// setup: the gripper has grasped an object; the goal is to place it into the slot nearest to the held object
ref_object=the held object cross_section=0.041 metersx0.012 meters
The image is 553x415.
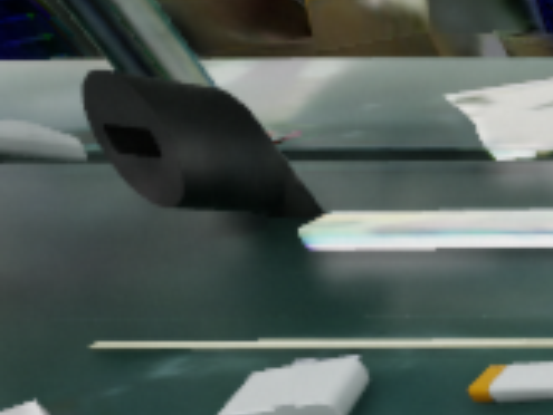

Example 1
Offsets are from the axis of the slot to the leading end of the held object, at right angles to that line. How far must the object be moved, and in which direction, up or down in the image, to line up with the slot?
4.5 mm up
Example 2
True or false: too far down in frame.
True
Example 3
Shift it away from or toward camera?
Away
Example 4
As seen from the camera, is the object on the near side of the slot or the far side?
near
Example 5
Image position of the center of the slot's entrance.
(132, 141)
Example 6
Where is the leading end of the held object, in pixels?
(56, 142)
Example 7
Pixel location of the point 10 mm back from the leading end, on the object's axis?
(29, 139)
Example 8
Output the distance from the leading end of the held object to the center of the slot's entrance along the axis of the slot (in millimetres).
40.5 mm
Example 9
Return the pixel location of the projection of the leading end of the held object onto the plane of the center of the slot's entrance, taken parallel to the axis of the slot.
(157, 152)
